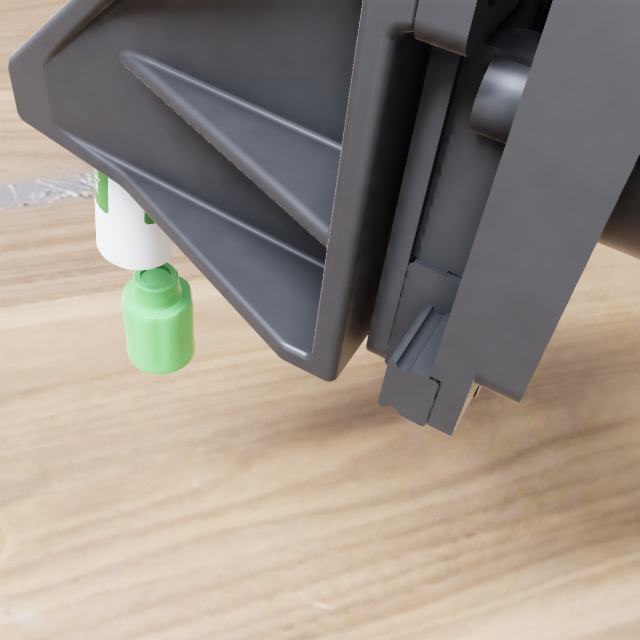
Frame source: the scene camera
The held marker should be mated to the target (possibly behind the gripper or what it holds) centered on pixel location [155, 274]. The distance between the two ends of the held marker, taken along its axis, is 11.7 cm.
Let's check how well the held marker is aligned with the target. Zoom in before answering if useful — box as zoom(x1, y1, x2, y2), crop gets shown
zoom(40, 190, 230, 380)
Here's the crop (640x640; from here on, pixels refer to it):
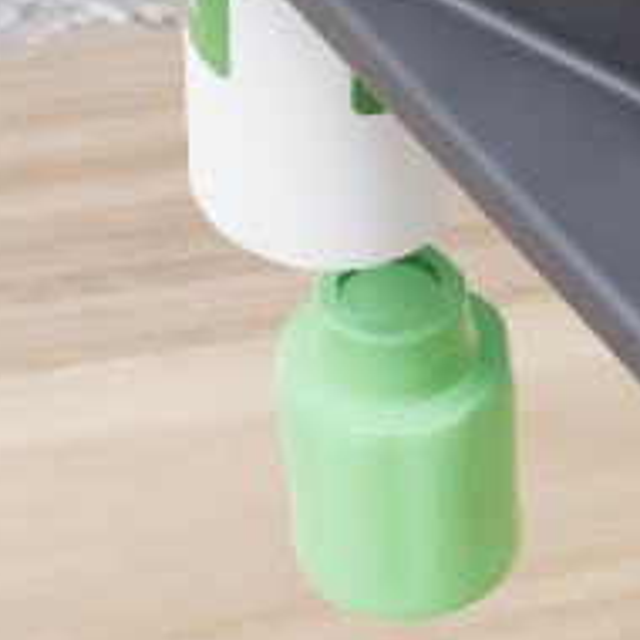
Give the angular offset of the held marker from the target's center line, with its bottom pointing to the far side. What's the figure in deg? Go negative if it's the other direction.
+3.7
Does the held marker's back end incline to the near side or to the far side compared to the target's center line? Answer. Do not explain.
near side
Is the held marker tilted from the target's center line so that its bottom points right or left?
left
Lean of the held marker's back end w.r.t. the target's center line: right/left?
right
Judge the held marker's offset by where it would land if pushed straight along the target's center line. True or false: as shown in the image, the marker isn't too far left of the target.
False
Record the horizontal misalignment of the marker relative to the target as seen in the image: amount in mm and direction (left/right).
3.2 mm left
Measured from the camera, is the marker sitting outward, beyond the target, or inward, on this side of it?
Inward
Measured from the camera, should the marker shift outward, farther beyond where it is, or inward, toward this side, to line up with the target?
Outward
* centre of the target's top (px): [389, 285]
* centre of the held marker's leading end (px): [329, 176]
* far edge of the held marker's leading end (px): [321, 81]
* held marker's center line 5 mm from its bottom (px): [330, 121]
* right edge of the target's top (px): [467, 278]
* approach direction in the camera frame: [-0.10, 0.66, 0.74]
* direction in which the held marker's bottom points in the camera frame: [-0.20, 0.62, 0.76]
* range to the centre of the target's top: 18.5 cm
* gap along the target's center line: 13.7 mm
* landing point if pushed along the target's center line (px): [344, 324]
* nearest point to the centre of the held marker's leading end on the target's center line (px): [376, 137]
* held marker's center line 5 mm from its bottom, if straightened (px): [322, 117]
